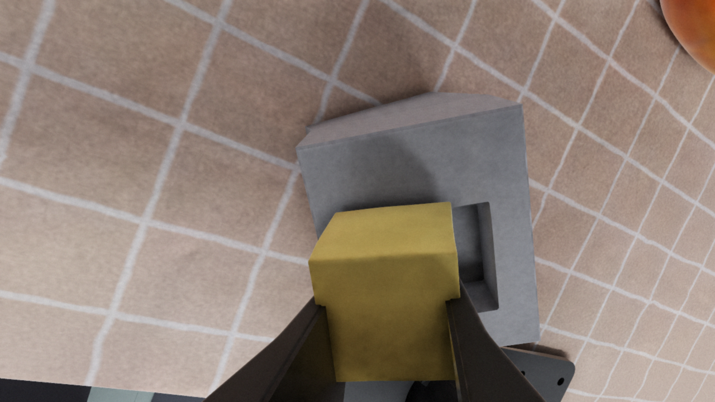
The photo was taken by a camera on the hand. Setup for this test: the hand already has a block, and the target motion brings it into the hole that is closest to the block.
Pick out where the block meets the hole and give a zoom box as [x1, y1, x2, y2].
[250, 32, 620, 402]
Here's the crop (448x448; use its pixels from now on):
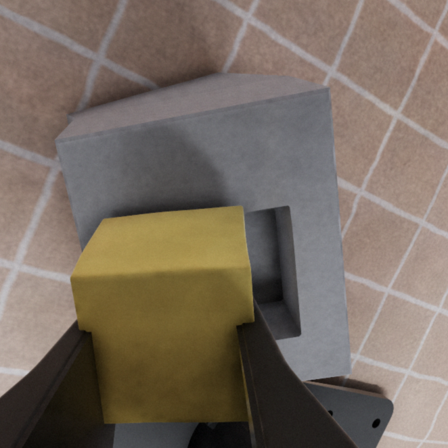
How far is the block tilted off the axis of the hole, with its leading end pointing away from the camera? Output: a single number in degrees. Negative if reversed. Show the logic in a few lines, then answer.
If it were straight, the block would be seen about 26° from end-on
It's seen about 25° from end-on
Its back end leans 26 - 25 = 1° towards the camera, so its leading end points away from the camera
Answer: 1
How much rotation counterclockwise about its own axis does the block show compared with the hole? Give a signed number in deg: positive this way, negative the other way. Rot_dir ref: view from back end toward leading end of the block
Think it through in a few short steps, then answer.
Across its leading end, its midline runs from (110, 280) to (247, 271)
Matched to the hole, that would run from (111, 284) to (247, 267)
So it's rolled about 4° clockwise
Answer: -4
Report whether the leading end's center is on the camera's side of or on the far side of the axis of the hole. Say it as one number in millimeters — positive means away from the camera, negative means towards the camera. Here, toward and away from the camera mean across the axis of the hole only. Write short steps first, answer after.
Leading end at (177, 276), hole at (223, 285)
Gap along the axis ≈ 6.4 mm
Pushed straight in, it lands at (176, 265)
Its miss has a component of 28.6 px towards the camera
Scale that way ≈ 3.34 px/mm
Offset = 28.6 / 3.34 = 8.6 mm
Answer: -8.6
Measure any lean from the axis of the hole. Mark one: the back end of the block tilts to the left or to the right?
left
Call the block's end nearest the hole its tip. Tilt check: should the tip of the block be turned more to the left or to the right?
left
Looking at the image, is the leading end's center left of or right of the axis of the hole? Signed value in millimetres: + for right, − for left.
-11.4
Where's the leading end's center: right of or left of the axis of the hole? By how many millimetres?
left, 11.4 mm
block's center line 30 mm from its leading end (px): (171, 340)
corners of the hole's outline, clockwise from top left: (138, 230), (289, 204), (304, 337), (164, 358)
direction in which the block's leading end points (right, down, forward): [0.13, -0.30, 0.95]
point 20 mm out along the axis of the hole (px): (235, 325)
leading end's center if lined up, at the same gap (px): (227, 297)
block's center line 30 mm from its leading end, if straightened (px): (184, 342)
